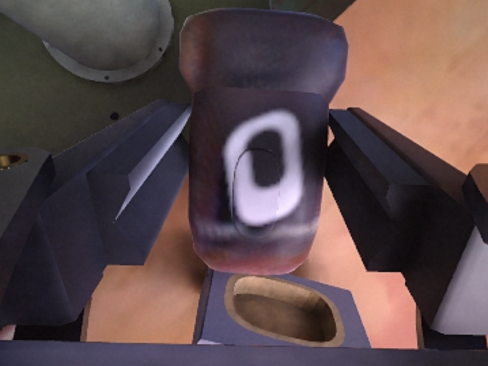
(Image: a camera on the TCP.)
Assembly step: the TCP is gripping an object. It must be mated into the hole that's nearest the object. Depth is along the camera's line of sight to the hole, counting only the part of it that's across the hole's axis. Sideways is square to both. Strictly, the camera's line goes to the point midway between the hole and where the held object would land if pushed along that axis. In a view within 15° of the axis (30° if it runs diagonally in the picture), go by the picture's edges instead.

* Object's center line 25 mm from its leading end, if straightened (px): (273, 212)
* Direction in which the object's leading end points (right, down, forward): [-0.06, 0.98, 0.19]
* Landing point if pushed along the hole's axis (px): (238, 292)
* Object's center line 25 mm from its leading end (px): (254, 203)
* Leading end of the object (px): (251, 264)
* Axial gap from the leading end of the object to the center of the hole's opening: 16 mm
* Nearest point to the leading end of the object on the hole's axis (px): (299, 279)
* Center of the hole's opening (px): (285, 306)
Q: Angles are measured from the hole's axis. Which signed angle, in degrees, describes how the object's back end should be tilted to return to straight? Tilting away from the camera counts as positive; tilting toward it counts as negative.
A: -5°
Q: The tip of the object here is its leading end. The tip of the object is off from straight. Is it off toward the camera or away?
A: toward
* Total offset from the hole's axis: 20 mm
